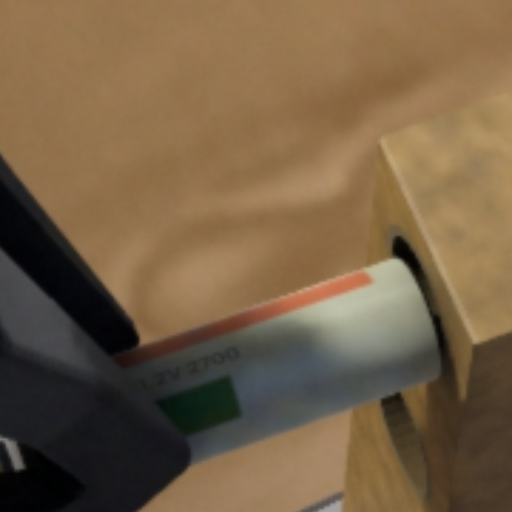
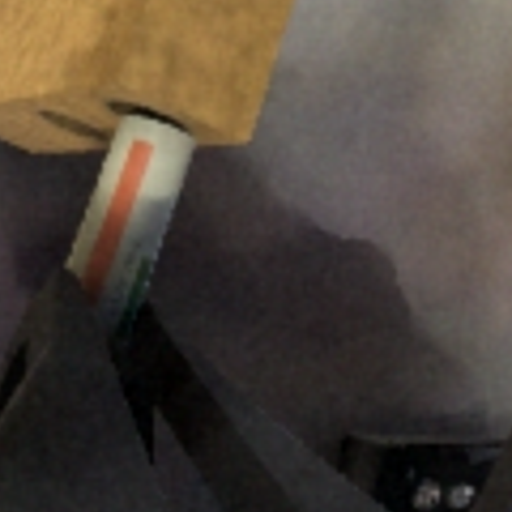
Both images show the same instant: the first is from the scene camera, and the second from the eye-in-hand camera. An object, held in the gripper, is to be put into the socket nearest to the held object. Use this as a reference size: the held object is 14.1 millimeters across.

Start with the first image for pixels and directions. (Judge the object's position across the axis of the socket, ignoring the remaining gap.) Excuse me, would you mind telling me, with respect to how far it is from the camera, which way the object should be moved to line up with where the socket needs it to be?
Farther from the camera

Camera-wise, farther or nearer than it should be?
Nearer

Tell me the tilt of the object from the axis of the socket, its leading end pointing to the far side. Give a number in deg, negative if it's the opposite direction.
1.1

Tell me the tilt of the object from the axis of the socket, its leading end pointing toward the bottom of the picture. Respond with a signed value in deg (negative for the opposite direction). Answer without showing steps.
0.2

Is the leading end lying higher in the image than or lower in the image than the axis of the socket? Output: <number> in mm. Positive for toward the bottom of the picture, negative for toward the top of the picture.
1.9

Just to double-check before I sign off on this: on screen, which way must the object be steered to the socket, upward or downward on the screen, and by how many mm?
Upward, 1.9 mm
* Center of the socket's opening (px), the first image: [418, 299]
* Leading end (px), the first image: [421, 316]
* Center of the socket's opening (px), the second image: [146, 118]
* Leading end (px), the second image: [159, 127]
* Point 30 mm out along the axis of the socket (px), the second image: [89, 271]
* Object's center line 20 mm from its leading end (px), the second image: [123, 228]
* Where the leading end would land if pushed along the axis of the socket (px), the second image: [161, 123]
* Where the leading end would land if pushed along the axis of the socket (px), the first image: [428, 314]
